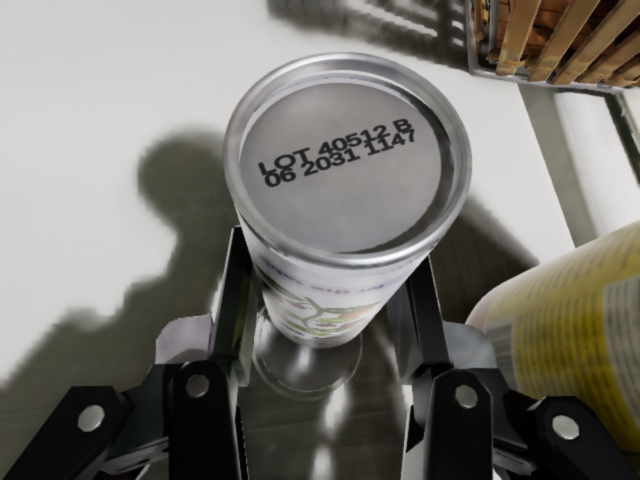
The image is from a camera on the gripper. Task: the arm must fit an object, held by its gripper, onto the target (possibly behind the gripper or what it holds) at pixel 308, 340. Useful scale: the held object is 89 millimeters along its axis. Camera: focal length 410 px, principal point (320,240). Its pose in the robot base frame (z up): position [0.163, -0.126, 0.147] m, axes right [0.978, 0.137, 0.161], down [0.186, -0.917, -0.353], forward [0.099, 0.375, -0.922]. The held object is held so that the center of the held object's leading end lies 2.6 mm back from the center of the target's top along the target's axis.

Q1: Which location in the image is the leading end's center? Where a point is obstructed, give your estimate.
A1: (320,291)
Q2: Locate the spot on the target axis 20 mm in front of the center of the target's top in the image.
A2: (317,332)
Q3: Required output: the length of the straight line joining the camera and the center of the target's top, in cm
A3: 15.0 cm
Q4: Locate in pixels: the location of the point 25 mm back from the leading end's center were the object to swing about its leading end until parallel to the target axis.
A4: (333,272)
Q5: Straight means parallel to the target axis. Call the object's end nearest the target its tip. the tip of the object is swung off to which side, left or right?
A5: right
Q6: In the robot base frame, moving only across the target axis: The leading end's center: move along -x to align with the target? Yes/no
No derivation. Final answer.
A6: yes
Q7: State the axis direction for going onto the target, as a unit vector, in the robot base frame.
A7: [0.00, 0.00, -1.00]
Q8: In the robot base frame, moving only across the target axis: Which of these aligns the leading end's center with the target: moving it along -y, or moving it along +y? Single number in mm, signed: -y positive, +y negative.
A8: +17.6
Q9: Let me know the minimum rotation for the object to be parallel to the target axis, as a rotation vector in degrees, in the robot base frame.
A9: [0, 6, 0]
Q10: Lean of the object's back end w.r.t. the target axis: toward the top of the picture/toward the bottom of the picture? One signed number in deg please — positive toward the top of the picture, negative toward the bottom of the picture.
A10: +1
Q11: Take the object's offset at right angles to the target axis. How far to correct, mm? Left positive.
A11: 3.9 mm
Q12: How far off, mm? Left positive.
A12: -3.9 mm
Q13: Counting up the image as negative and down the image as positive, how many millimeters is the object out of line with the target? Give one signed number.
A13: -17.2 mm
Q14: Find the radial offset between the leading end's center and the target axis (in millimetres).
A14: 17.6
